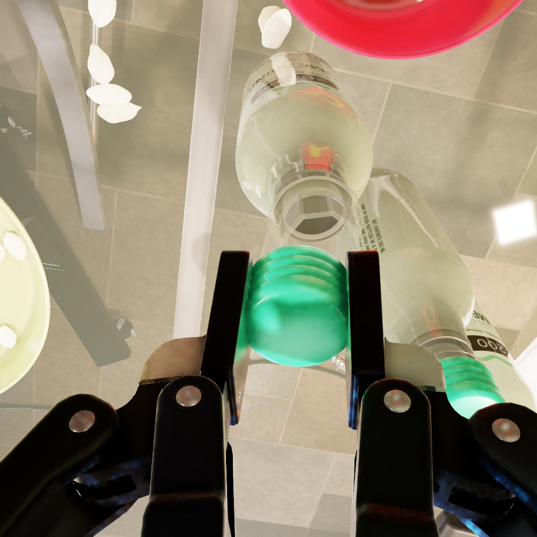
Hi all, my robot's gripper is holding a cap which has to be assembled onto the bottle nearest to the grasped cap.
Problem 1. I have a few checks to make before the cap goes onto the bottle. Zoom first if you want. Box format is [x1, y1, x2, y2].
[220, 180, 420, 380]
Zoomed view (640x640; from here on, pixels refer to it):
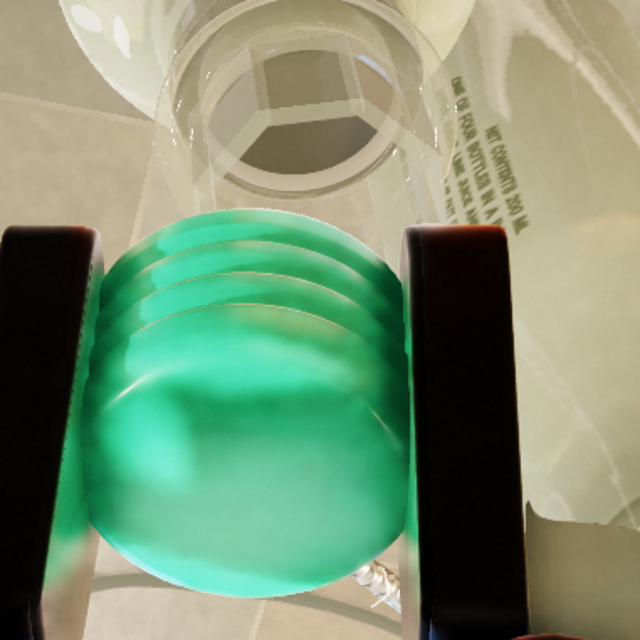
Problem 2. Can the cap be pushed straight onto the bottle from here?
Not yet. Swing the cap's back end 6.0° right and 7.7° towards the camera, pivoting on its leading end. Shift the cap 6.7 mm right and 8.1 mm towards the camera. Then push it straight on.
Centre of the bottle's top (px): (321, 217)
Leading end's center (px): (252, 335)
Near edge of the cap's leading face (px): (227, 201)
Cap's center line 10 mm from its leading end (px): (247, 420)
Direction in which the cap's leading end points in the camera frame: [0.07, -0.61, 0.79]
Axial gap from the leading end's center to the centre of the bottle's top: 2.7 mm
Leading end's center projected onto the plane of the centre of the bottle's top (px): (250, 318)
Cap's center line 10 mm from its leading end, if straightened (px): (259, 405)
